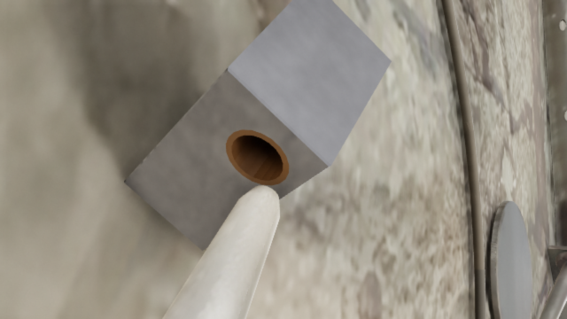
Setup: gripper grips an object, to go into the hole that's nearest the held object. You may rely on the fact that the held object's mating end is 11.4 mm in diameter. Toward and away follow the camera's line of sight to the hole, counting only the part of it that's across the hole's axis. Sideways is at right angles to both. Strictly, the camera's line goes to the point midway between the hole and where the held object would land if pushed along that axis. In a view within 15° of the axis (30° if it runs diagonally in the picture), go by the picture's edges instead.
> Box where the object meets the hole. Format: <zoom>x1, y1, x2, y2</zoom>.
<zoom>140, 19, 440, 319</zoom>
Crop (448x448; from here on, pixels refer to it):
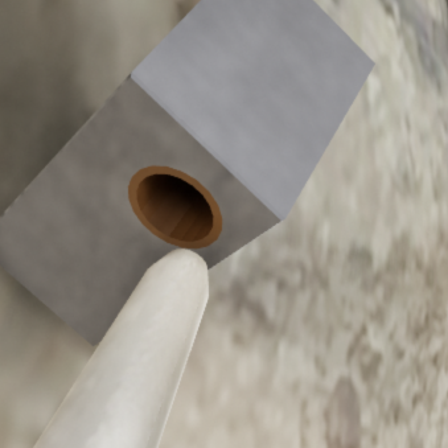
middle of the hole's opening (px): [174, 208]
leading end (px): [187, 263]
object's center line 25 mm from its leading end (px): [125, 393]
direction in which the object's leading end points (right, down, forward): [0.27, -0.56, 0.78]
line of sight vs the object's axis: 43°
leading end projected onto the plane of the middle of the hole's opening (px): [202, 242]
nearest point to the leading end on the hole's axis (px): [158, 229]
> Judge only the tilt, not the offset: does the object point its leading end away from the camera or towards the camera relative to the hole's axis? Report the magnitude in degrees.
away, 9°
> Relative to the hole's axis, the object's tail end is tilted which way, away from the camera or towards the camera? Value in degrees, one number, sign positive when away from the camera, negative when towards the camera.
-9
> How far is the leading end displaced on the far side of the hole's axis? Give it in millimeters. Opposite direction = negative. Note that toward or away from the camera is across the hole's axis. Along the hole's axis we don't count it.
2.6
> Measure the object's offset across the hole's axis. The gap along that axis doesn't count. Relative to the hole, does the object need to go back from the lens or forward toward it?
Forward toward the lens, 2.6 mm.
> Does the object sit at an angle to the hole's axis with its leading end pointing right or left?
left
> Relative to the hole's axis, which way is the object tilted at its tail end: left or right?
right
